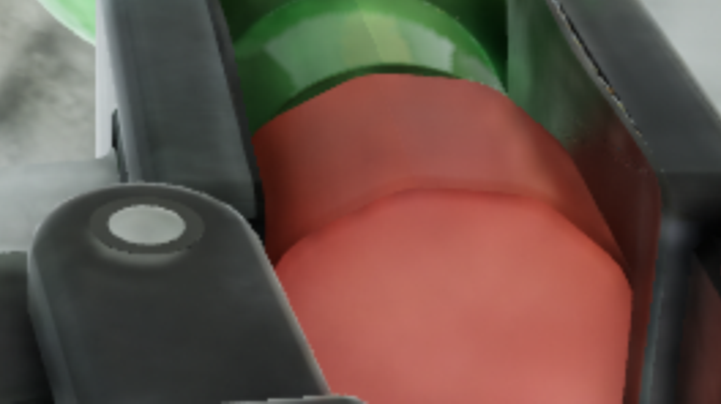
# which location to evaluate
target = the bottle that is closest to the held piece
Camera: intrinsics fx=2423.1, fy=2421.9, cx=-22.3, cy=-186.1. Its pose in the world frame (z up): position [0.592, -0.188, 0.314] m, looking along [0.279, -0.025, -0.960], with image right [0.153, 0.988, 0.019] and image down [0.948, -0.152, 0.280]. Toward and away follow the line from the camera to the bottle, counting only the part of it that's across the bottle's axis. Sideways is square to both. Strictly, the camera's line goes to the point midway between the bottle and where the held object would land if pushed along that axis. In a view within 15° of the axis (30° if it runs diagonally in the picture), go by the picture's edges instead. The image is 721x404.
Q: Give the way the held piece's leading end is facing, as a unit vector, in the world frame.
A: [-0.05, 0.00, -1.00]

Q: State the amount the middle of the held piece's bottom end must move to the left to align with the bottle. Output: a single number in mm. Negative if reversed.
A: 0

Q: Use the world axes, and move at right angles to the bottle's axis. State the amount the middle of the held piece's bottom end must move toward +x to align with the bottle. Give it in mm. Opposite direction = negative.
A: 0

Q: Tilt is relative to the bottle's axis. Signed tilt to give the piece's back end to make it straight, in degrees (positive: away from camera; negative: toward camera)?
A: -3°

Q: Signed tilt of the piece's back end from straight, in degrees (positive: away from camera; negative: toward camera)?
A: +3°

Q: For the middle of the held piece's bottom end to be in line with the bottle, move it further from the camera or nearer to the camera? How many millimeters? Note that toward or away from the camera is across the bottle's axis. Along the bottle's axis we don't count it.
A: 0 mm

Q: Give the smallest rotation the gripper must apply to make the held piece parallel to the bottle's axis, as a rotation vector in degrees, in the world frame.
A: [0, -3, 0]
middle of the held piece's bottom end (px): [394, 241]
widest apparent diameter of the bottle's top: 321 px
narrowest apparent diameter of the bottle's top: 287 px
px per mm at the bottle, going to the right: 15.8
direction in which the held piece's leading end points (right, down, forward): [-0.03, -0.33, 0.94]
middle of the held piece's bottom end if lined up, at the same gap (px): [394, 237]
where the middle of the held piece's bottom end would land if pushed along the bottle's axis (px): [384, 217]
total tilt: 3°
